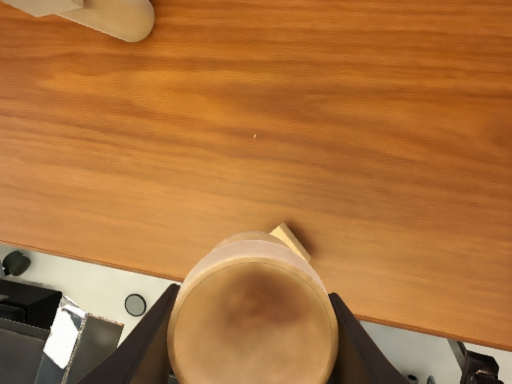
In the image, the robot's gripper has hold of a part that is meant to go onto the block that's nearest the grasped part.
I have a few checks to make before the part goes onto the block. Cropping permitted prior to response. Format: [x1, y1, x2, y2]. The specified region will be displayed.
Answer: [80, 84, 380, 384]
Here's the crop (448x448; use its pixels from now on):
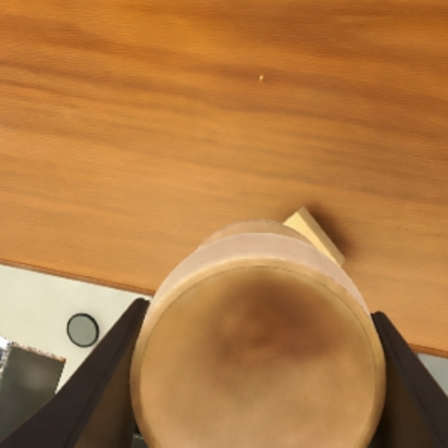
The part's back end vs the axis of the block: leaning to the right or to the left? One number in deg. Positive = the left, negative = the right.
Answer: -15.1
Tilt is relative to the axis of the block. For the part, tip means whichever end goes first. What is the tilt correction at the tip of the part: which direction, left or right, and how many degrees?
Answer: Right, 15.1°
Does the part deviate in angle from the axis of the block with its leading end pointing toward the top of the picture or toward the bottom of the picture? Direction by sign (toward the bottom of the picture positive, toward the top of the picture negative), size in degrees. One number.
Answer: 1.0
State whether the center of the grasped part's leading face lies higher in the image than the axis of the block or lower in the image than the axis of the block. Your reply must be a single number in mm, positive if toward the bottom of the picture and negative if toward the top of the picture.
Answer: -11.4
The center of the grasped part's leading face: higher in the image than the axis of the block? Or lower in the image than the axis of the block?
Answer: Higher
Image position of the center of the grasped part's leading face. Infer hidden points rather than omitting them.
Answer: [256, 294]
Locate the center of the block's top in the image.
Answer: [292, 260]
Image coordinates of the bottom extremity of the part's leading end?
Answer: [256, 368]
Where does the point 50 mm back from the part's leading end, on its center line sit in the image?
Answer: [258, 369]
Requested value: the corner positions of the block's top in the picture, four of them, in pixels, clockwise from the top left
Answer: [243, 253], [297, 211], [342, 267], [286, 309]
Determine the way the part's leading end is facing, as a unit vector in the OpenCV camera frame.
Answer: [-0.02, -0.07, 1.00]
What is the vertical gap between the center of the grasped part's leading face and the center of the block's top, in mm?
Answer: 83.0 mm
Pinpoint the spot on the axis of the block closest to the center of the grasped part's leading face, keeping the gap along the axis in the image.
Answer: [232, 332]
